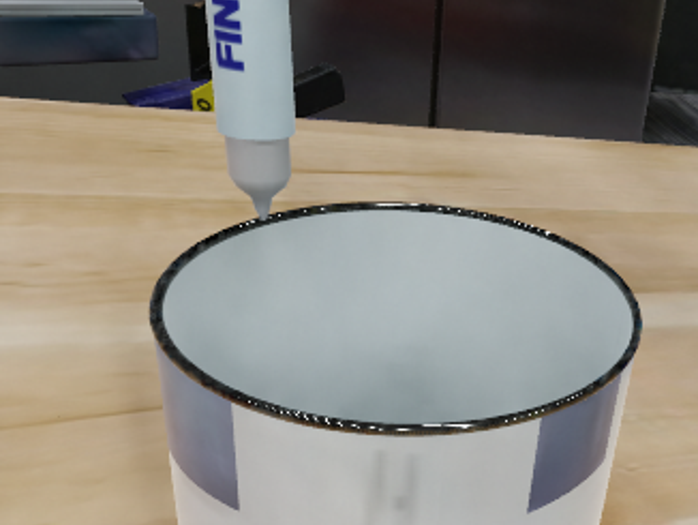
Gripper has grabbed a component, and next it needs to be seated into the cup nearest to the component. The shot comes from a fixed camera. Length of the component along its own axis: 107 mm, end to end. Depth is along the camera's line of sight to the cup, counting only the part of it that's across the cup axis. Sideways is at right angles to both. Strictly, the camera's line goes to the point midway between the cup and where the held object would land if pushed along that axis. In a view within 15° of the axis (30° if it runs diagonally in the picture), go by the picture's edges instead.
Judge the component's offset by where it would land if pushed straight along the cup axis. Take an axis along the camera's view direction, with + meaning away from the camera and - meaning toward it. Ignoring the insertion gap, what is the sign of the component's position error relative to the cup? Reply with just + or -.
+
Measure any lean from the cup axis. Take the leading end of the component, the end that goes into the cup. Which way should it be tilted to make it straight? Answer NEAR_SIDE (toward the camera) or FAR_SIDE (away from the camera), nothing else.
FAR_SIDE
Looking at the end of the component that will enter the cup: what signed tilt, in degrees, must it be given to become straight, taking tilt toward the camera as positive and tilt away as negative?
-5°
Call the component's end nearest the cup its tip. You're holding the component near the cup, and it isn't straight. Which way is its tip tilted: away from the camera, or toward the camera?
toward
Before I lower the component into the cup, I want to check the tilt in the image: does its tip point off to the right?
Yes
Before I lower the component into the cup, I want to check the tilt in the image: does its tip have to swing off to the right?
No
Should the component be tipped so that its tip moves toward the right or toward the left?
Its tip should move toward the left.
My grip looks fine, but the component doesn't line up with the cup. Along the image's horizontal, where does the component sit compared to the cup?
To the left of it.
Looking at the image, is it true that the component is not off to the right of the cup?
Yes
